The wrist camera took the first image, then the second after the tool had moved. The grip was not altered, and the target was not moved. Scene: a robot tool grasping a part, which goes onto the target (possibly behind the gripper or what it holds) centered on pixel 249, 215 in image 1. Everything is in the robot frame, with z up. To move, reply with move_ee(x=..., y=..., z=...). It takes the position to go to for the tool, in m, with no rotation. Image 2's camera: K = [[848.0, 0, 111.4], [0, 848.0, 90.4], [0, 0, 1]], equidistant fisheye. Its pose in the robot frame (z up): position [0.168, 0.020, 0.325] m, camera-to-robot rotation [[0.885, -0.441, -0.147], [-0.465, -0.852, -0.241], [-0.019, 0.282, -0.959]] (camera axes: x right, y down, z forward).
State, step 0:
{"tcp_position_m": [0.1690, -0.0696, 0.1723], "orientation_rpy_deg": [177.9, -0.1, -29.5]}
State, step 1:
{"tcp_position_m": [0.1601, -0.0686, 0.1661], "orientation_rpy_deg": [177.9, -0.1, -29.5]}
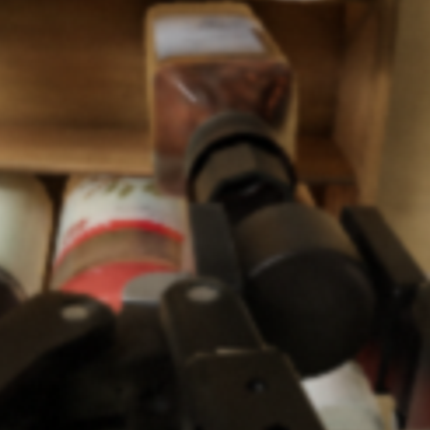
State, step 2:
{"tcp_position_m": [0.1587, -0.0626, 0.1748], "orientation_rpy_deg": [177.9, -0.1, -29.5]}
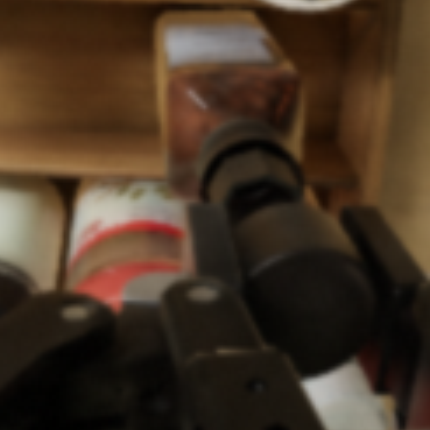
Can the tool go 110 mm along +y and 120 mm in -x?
move_ee(x=0.0387, y=0.0474, z=0.1748)
